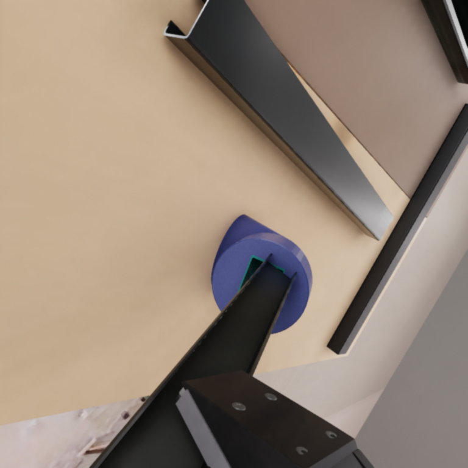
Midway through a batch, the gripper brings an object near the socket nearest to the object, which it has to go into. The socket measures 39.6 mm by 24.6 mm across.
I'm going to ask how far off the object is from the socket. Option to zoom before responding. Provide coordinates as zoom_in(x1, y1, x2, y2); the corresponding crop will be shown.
zoom_in(170, 220, 370, 420)
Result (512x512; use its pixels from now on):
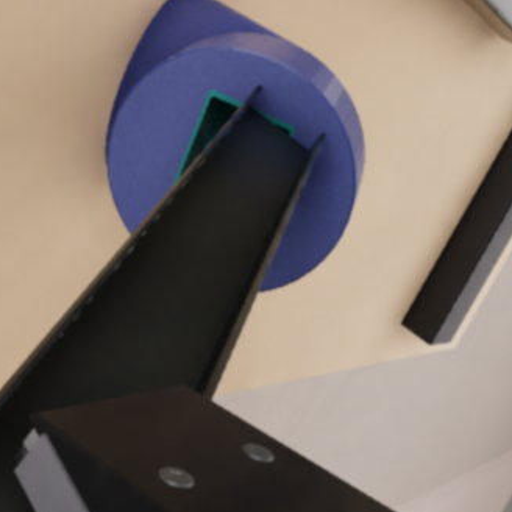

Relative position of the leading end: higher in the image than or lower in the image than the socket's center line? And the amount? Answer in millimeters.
Higher, 5.0 mm

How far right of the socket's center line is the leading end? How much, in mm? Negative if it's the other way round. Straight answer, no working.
8.3

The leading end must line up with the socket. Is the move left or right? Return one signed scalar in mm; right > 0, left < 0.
-8.3

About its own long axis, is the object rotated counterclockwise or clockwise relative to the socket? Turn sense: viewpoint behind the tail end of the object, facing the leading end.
Clockwise

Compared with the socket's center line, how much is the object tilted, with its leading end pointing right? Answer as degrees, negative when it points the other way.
-1
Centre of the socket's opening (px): [226, 173]
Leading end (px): [254, 159]
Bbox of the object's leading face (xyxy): [185, 83, 327, 233]
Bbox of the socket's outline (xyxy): [164, 95, 290, 249]
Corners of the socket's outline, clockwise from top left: [211, 95], [290, 131], [240, 249], [164, 213]
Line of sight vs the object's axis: 20°
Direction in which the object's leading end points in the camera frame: [0.28, -0.17, 0.95]
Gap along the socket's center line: 0.4 mm
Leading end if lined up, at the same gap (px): [225, 173]
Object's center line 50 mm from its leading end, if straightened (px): [211, 218]
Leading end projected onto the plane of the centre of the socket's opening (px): [254, 159]
